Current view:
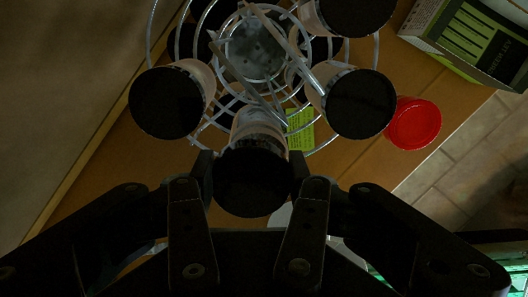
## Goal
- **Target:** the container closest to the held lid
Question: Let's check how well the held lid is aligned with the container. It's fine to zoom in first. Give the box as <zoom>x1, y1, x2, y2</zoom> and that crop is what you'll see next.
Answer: <zoom>200, 60, 360, 220</zoom>
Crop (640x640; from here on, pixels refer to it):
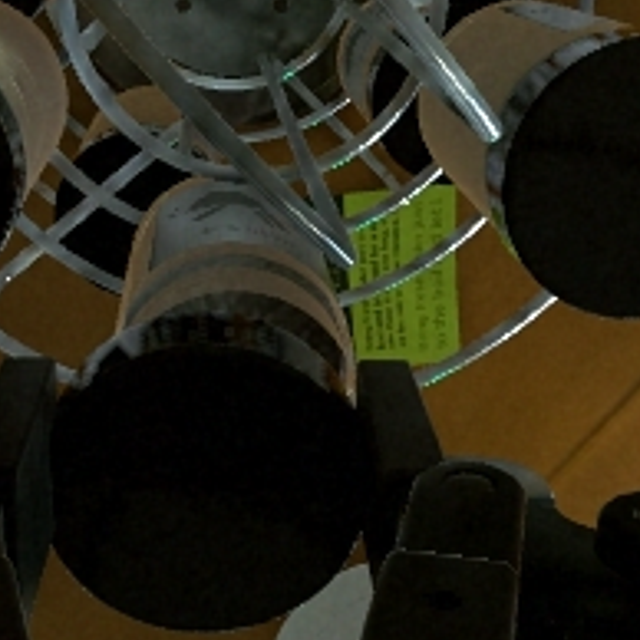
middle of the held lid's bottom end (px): [205, 455]
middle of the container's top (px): [232, 376]
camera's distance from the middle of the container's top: 21.5 cm
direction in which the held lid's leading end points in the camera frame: [-0.03, -0.40, 0.91]
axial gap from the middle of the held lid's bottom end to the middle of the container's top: 39 mm
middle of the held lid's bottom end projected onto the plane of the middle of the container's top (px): [204, 360]
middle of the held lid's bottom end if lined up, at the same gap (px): [239, 473]
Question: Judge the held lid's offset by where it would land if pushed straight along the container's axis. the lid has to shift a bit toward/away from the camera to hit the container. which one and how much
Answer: away, 3 mm
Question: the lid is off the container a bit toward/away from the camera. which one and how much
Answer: toward, 3 mm
